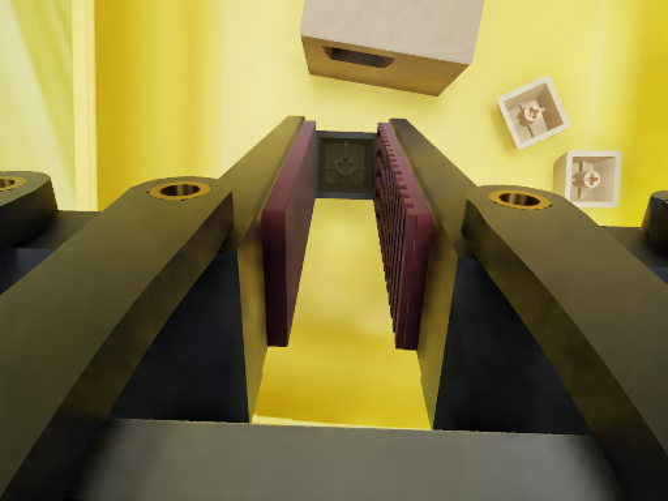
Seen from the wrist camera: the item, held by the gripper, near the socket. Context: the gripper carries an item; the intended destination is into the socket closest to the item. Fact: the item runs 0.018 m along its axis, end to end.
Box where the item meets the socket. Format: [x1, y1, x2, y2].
[210, 20, 450, 260]
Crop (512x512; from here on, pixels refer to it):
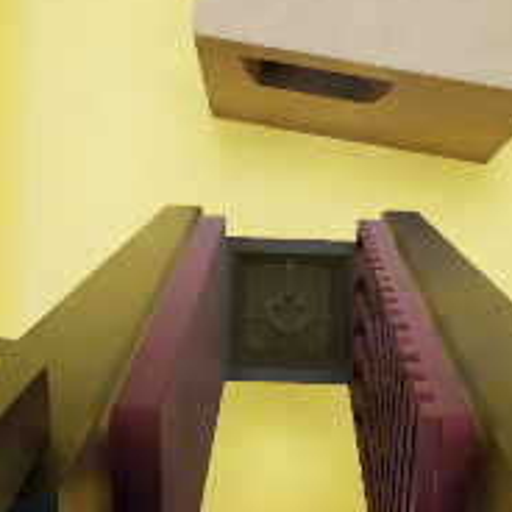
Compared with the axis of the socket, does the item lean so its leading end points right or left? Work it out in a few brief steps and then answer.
Leading end at (290, 244)
10 mm back along its center line: (287, 322)
If it were straight, that would be at (277, 321)
The difference has a component of 10.3 px right
At about 7.68 px/mm, that's 10.3 / 7.68 = 1.3 mm
Its tail end leans asin(1.3 / 10) = 7° that way, so its leading end points left
Answer: Left
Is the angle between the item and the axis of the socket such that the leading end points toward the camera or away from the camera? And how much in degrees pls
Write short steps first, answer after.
If it were straight, the item would be seen about 83° from end-on
It's seen about 78° from end-on
Its tail end leans 83 - 78 = 5° toward the camera, so its leading end points away from the camera
Answer: Away, 5°
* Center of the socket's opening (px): (315, 82)
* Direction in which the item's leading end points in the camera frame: [0.03, -1.00, -0.03]
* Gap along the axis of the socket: 20.6 mm
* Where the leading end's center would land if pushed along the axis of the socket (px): (318, 81)
